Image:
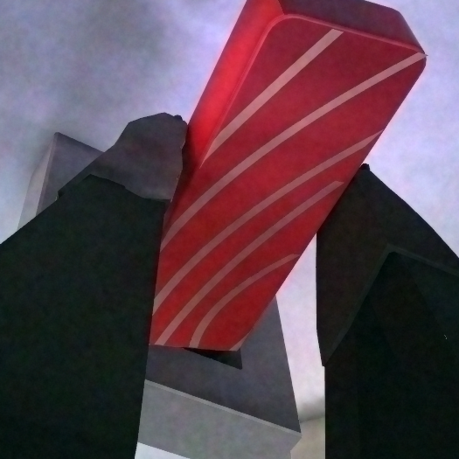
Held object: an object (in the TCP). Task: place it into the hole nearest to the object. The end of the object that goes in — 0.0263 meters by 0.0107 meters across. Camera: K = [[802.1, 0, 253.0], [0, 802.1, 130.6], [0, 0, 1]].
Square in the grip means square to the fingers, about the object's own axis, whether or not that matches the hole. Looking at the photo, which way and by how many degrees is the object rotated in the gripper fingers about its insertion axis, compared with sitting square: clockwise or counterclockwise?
counterclockwise, 11°

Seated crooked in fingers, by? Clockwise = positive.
-11°

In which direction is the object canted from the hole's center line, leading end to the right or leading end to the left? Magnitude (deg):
Right, 4 degrees

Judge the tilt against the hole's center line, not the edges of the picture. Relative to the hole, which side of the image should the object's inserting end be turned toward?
Left

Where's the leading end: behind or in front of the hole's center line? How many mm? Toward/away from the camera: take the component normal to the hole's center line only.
In front, 14.2 mm

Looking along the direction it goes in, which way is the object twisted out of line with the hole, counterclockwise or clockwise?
It's twisted 10° counterclockwise out of line.

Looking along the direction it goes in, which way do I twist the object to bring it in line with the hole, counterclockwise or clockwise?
Twist it 10° clockwise.

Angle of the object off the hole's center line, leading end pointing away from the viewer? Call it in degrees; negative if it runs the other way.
12

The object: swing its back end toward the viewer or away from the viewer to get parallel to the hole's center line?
Away

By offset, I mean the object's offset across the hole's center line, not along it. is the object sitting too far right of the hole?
no

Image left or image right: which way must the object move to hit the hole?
Image right

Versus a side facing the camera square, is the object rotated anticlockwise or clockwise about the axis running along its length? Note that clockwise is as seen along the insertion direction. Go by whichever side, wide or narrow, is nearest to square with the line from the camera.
Anticlockwise
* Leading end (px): (172, 325)
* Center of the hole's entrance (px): (184, 328)
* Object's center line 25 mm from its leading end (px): (220, 240)
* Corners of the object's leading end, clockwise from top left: (109, 296), (226, 308), (235, 353), (112, 343)
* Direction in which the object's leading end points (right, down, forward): [-0.40, 0.73, 0.55]
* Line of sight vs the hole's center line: 54 degrees
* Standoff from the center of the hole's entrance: 9.3 mm
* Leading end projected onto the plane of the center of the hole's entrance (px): (150, 356)
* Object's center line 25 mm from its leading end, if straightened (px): (238, 232)
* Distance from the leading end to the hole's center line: 14.3 mm
